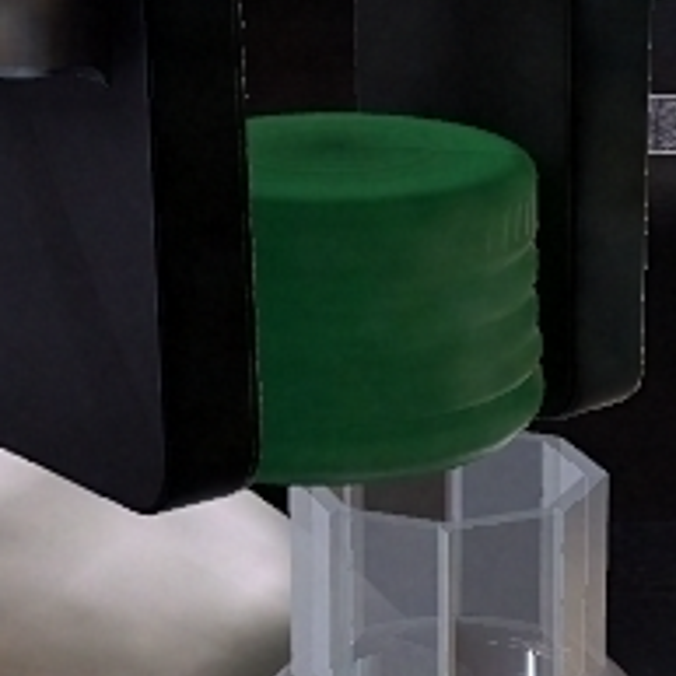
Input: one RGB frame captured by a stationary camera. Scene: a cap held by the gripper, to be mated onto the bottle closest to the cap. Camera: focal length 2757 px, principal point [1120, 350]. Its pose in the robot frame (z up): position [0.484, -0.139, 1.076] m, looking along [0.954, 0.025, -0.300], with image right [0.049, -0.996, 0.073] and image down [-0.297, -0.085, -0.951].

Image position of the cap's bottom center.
[339, 425]

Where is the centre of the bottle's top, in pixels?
[449, 474]

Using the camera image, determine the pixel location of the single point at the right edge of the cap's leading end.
[539, 421]

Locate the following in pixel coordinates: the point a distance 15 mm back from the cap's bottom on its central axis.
[333, 198]

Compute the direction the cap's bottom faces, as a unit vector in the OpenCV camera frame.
[-0.06, 0.95, 0.30]

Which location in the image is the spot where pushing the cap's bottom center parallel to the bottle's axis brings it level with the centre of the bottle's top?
[340, 485]

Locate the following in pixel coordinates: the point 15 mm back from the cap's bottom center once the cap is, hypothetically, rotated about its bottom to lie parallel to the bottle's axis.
[336, 198]

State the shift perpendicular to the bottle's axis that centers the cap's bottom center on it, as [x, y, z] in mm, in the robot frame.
[3.7, -6.1, 0.0]

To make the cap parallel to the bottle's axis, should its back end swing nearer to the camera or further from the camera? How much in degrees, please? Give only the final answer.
0°

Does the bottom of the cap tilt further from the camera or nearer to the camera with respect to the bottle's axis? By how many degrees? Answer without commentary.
0°

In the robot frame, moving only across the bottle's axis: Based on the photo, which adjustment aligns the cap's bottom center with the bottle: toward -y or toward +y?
-y

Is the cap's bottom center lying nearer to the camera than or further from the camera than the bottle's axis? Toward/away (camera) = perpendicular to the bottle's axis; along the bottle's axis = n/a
nearer

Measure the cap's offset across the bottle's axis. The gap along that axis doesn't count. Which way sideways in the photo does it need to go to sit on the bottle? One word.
right

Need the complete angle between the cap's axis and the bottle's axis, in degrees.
1°
